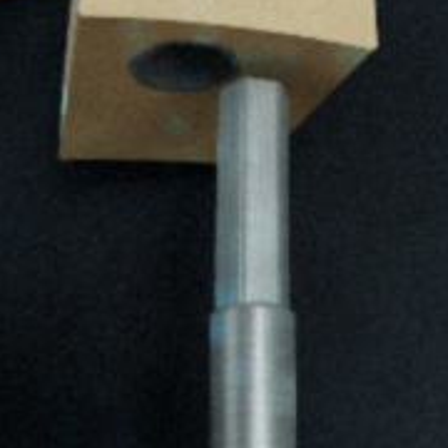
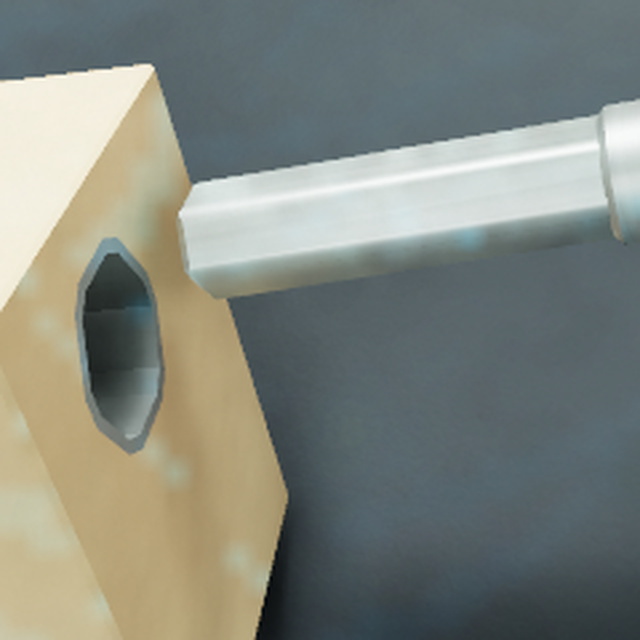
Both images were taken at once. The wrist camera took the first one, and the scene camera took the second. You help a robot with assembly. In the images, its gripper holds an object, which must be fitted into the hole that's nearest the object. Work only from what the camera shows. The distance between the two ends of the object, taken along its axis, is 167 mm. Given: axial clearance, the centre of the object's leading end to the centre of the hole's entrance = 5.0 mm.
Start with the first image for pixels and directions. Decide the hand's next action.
Swing the object's tail end 5 degrees away from the camera, pivoting on its leading end. Shift the object 10.8 mm left. Then push it straight in.
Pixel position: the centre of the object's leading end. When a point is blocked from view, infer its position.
[253, 91]
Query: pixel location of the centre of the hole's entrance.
[184, 67]
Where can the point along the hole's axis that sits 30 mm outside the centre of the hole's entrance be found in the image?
[182, 239]
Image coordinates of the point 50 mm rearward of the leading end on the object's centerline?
[253, 397]
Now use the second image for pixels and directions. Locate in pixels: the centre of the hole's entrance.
[123, 345]
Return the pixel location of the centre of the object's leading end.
[198, 243]
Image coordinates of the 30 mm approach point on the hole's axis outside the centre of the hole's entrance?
[473, 309]
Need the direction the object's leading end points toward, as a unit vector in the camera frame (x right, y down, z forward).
[-0.98, 0.15, 0.15]
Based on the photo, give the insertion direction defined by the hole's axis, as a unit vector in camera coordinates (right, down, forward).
[-0.99, 0.11, 0.08]
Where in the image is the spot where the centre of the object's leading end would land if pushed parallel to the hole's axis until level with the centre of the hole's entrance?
[145, 249]
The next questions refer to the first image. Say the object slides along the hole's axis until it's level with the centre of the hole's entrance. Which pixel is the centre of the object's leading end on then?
[253, 65]
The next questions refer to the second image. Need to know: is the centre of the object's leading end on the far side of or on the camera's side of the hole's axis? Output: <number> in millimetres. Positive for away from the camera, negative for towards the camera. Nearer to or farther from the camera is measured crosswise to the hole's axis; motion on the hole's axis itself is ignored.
7.1
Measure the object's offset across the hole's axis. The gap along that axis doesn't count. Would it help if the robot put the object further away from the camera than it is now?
No
